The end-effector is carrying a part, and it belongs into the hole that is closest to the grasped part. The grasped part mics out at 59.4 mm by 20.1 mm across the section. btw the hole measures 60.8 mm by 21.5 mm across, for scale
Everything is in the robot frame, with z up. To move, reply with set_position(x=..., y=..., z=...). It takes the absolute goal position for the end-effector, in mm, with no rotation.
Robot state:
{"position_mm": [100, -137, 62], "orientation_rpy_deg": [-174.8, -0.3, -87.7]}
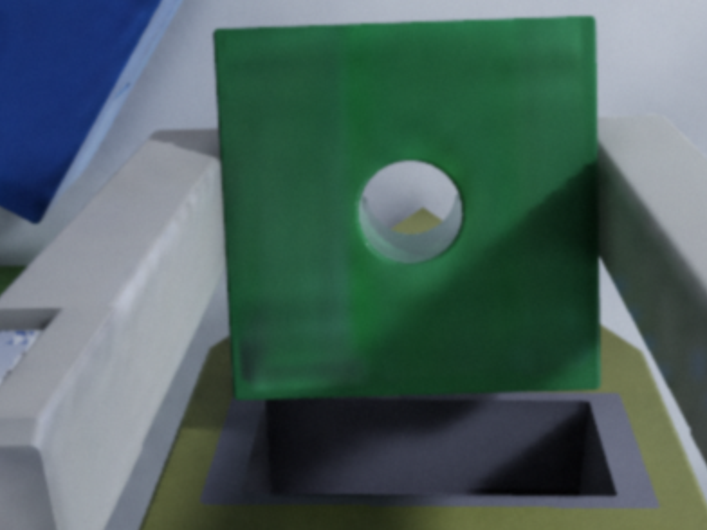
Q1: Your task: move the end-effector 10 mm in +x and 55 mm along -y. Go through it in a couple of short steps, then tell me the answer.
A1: Now at [100, -137, 62]
Move by [10, -55, 0]
x: 100 + 10 = 110
y: -137 - 55 = -192
z: 62 + 0 = 62
So: set_position(x=110, y=-192, z=62)
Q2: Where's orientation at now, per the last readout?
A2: [-174.8, -0.3, -87.7]
